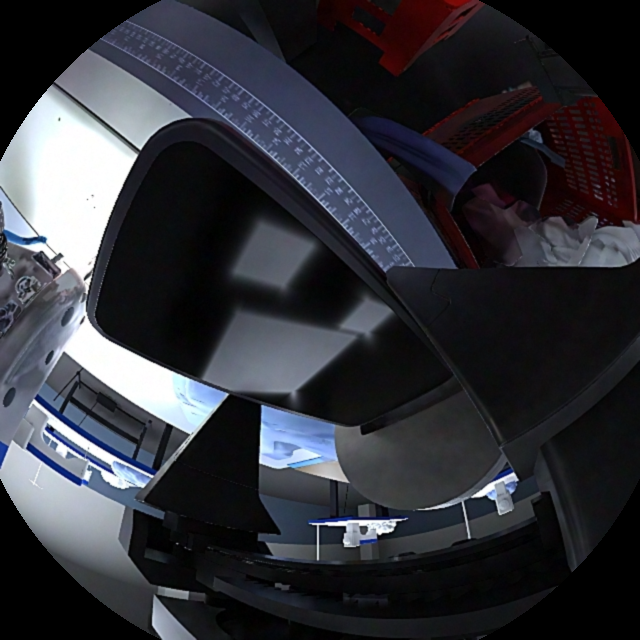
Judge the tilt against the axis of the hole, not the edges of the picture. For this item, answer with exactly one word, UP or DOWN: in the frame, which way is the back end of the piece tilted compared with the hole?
DOWN

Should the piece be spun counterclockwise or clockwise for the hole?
Clockwise

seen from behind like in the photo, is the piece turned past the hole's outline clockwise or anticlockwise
anticlockwise

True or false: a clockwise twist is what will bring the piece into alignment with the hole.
True

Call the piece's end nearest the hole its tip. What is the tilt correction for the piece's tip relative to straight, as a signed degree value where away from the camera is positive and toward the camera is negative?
-10°

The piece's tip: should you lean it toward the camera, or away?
toward

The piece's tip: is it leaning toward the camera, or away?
away

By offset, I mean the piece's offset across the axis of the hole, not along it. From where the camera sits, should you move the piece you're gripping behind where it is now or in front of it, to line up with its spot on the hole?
In front
